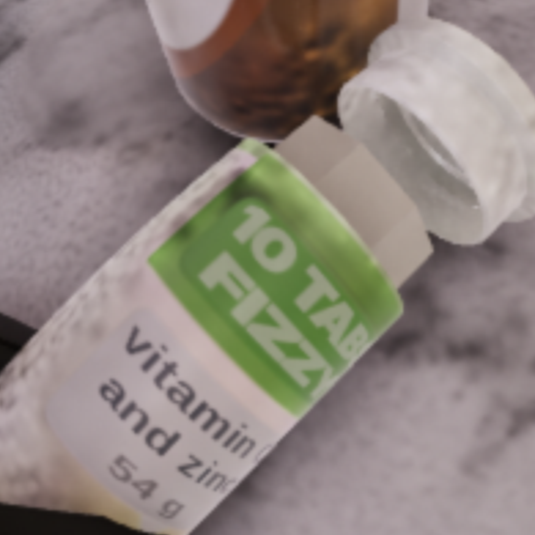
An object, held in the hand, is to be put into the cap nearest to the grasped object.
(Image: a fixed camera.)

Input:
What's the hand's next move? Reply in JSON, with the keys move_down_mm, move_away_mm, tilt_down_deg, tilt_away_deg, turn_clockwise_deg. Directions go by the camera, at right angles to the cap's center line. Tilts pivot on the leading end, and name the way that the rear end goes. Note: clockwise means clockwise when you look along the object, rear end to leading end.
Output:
{"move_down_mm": 1.8, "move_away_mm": 1.9, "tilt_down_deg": 0, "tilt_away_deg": -1, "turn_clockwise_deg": 0}
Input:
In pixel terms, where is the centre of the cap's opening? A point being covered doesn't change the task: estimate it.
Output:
(407, 169)
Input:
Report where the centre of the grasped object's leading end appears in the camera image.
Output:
(365, 189)
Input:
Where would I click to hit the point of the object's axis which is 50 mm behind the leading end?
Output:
(85, 459)
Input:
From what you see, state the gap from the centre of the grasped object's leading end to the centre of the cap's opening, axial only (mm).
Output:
7.0 mm
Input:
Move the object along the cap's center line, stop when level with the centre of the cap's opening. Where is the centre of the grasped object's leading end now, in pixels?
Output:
(402, 155)
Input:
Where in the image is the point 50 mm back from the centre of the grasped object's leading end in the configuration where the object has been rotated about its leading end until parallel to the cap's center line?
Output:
(81, 458)
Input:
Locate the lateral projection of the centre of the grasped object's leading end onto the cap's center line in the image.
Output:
(371, 202)
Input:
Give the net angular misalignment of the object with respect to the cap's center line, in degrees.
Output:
1°
